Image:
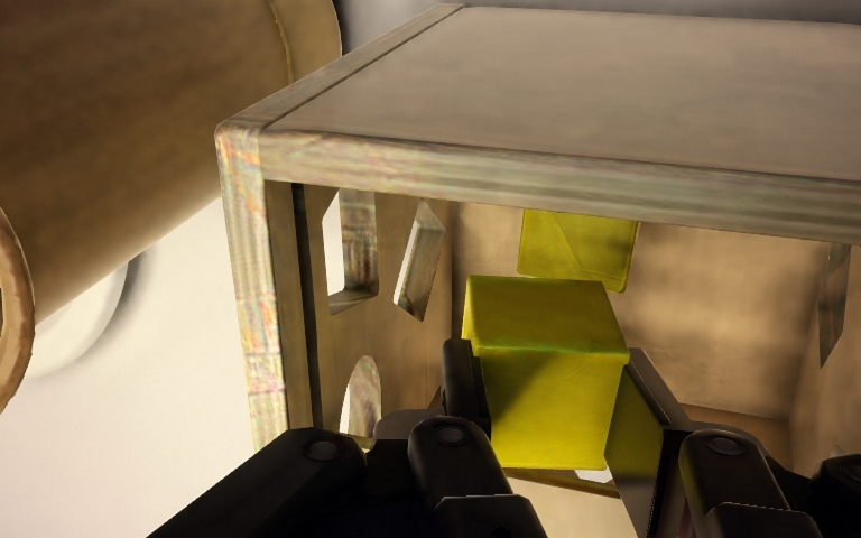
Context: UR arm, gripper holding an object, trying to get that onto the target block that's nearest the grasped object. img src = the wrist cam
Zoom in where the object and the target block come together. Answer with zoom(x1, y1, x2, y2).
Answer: zoom(440, 150, 770, 480)
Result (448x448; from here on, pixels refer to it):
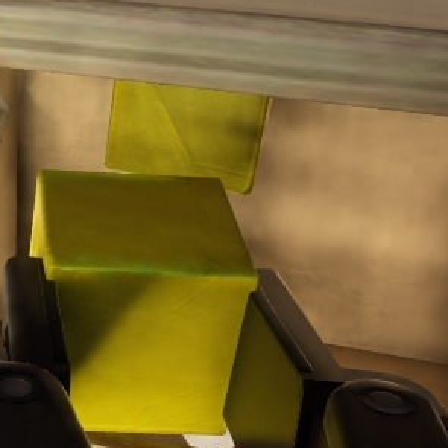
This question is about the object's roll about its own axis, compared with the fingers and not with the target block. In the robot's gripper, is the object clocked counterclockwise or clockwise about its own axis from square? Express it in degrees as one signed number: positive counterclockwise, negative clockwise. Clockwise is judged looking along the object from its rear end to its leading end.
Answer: 1
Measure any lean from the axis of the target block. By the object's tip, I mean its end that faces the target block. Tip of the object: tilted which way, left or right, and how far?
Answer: 18° to the left
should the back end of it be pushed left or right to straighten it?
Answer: left
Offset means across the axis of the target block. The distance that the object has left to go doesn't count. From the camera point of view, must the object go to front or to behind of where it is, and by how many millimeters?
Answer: To front, 8.0 mm
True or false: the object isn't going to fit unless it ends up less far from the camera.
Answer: True
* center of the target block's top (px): (185, 117)
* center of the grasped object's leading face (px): (119, 248)
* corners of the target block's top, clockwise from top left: (118, 33), (276, 59), (250, 199), (102, 170)
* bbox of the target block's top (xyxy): [102, 33, 276, 199]
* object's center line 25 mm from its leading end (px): (138, 343)
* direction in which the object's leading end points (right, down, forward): [-0.01, -0.48, 0.88]
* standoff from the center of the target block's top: 39.4 mm
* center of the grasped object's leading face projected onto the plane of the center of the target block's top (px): (160, 148)
